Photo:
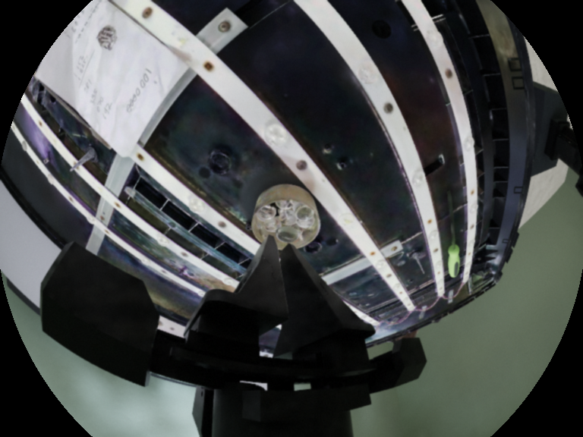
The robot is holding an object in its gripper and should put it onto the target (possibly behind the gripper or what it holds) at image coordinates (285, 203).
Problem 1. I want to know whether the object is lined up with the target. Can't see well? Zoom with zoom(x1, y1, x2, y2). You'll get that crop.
zoom(230, 180, 330, 280)
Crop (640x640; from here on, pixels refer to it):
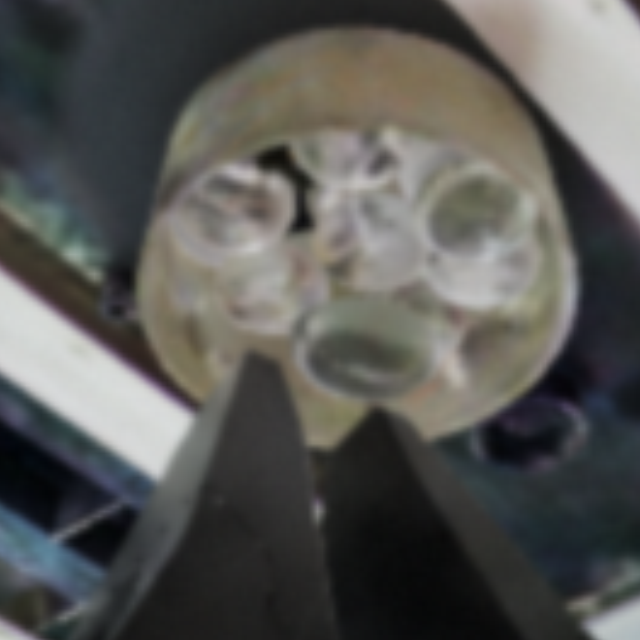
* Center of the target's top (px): [353, 152]
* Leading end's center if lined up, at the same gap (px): [357, 340]
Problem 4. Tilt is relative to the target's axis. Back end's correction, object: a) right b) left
a
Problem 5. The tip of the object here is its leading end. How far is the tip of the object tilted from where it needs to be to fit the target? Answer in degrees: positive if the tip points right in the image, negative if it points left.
+8°
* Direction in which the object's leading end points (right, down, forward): [0.10, -0.79, 0.60]
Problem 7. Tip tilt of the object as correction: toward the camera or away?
As correction, the tip should be tilted 12° away from the camera.
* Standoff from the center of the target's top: 32.0 mm
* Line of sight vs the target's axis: 37°
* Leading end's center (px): [366, 341]
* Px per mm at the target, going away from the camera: 6.7
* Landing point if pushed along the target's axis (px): [361, 152]
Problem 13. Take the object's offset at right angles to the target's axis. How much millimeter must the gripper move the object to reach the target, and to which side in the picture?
0.9 mm to the left
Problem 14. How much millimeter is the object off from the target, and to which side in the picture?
0.9 mm to the right
